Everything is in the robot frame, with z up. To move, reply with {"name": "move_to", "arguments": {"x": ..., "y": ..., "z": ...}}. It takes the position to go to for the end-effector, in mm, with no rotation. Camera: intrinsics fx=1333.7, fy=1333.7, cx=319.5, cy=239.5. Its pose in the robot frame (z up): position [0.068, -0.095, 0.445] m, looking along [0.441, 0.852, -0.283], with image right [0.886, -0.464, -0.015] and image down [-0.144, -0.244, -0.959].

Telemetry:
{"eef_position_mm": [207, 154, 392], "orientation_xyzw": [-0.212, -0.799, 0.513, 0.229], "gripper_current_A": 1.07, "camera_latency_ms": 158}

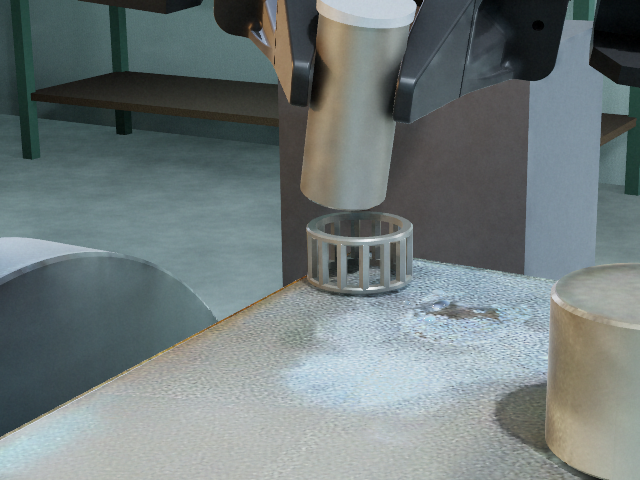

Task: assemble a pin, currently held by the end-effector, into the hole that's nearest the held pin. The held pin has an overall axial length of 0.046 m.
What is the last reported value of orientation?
[-0.212, -0.799, 0.513, 0.229]

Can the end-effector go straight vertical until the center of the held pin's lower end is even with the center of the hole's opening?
{"name": "move_to", "arguments": {"x": 207, "y": 154, "z": 385}}

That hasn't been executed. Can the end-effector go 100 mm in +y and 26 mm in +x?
{"name": "move_to", "arguments": {"x": 233, "y": 254, "z": 392}}
